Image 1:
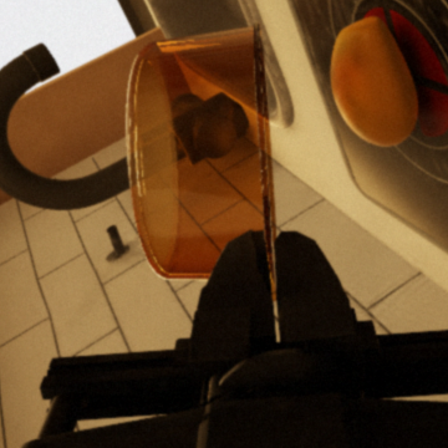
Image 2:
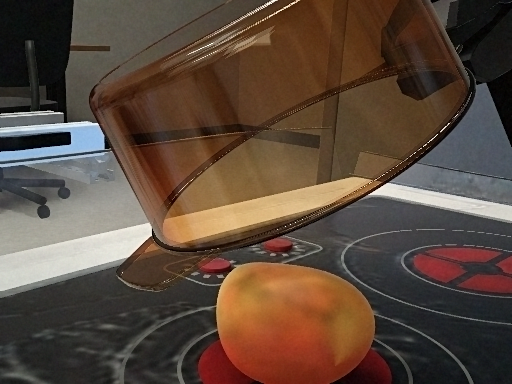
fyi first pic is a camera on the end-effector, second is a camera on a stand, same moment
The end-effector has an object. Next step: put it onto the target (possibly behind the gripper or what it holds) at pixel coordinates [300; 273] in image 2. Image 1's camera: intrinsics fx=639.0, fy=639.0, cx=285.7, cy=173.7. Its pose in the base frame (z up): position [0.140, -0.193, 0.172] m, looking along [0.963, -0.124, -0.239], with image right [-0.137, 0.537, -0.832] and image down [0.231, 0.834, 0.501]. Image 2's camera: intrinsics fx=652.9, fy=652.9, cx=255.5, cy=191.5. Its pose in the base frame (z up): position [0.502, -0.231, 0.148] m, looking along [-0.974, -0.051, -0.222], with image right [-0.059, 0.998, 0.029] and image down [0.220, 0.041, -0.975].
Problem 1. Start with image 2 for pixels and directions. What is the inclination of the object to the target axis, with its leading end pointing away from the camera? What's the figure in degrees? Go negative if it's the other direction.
11
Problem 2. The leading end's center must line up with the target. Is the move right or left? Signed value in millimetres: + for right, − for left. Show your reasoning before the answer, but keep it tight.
Leading end at (305, 152), target at (300, 273)
Gap along the axis ≈ 31.3 mm
Pushed straight on, it lands at (299, 272)
Its miss has a component of 0.9 px left
Scale that way ≈ 3.92 px/mm
Offset = 0.9 / 3.92 = 0.2 mm
=> 0.2
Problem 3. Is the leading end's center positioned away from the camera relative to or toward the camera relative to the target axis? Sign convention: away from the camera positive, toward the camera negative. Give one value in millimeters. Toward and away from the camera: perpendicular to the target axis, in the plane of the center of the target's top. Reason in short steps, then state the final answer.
Image 2: leading end at (305, 152), target at (300, 273)
Image 1: leading end at (269, 153), target at (346, 109)
Let g be the gap along the axis, d the offset away from image 2's camera, and s the offset to the right in image 2
s ≈ -0.2 mm
In image 2 it looks 29.6 mm out along the axis: 0.94 g + 0.34 d = 29.6
In image 1 it looks 29.0 mm out along the axis: 0.93 g - 0.36 d - 0.05 s = 29.0
Solving: g = 31.3 mm, d = 0.4 mm
=> 0.4
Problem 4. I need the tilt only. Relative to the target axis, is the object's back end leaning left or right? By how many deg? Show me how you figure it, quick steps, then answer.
Leading end at (305, 152)
30 mm back along its center line: (248, 42)
If it were straight, that would be at (311, 26)
The difference has a component of 60.9 px left
At about 4.28 px/mm, that's 60.9 / 4.28 = 14.2 mm
Its back end leans asin(14.2 / 30) = 28° that way, so its leading end points right
=> Left, 28 degrees
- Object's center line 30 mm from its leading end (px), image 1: (178, 160)
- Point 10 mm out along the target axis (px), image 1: (322, 123)
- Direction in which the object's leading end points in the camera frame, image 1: [1.00, -0.07, 0.00]
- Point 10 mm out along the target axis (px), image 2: (302, 236)
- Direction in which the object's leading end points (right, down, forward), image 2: [0.46, 0.83, 0.31]
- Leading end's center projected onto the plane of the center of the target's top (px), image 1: (345, 108)
